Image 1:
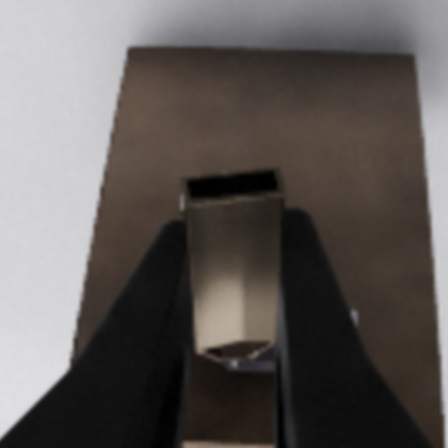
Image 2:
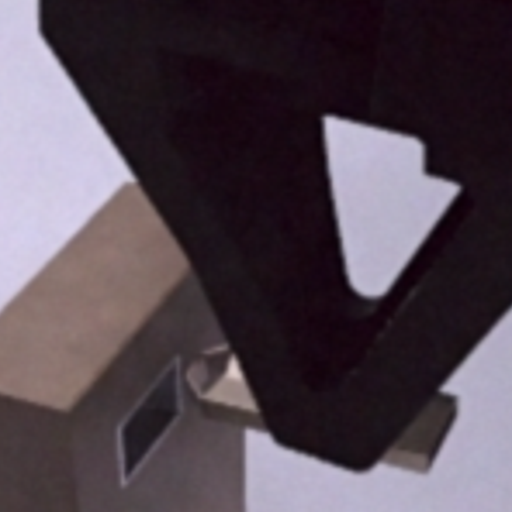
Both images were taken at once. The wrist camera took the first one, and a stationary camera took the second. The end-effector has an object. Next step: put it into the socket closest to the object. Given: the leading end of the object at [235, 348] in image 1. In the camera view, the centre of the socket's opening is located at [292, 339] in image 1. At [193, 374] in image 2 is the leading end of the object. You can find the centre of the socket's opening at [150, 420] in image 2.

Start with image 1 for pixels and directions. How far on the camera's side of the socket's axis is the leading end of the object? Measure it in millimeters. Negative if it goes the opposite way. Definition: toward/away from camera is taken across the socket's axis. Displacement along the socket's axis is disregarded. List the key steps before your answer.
Image 1: leading end at [235, 348], socket at [292, 339]
Image 2: leading end at [193, 374], socket at [150, 420]
Let g be the gap along the axis, d the offset away from image 1's camera, and s the offset to the right in image 1
s ≈ -8.4 mm
In image 1 it looks -1.8 mm out along the axis: 0.52 g + 0.85 d + 0.05 s = -1.8
In image 2 it looks 4.2 mm out along the axis: 0.93 g + 0.26 d - 0.28 s = 4.2
Solving: g = 2.9 mm, d = -3.4 mm
=> 3.4
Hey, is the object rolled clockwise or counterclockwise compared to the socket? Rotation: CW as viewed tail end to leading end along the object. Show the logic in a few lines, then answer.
Across its leading end, its midline runs from [209, 351] to [260, 345]
Matched to the socket, that would run from [209, 346] to [260, 349]
So it's rolled about 11° counterclockwise
=> Counterclockwise
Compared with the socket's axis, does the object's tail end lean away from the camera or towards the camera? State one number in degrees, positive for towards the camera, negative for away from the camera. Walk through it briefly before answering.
If it were straight, the object would be seen about 31° from end-on
It's seen about 30° from end-on
Its tail end leans 31 - 30 = 1° towards the camera, so its leading end points away from the camera
=> 1
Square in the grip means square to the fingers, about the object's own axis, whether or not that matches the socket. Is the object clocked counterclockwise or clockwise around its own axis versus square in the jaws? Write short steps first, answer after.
Across its leading end, its midline runs from [209, 351] to [260, 345]
Square in the fingers, that would run from [209, 347] to [260, 349]
So it's rolled about 10° counterclockwise
=> Counterclockwise
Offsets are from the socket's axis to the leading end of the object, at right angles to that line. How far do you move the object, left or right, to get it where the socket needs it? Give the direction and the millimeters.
8.4 mm right
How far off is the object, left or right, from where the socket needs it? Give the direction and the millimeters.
8.4 mm left
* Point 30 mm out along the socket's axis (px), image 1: [300, 215]
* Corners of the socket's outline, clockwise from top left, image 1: [235, 308], [350, 312], [351, 371], [231, 367]
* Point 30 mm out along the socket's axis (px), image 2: [345, 473]
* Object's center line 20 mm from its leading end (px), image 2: [321, 405]
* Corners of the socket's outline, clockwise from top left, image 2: [176, 359], [178, 414], [124, 482], [120, 427]
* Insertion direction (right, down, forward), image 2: [-0.84, -0.27, 0.48]
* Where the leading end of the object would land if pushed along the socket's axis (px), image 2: [175, 369]
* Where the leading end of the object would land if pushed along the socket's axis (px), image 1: [235, 358]
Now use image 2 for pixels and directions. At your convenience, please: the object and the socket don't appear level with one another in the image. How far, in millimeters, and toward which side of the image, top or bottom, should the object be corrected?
Toward the bottom, 8.2 mm
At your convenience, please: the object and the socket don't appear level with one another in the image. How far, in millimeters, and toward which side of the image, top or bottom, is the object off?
Toward the top, 8.2 mm
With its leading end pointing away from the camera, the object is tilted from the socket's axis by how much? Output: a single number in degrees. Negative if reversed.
1
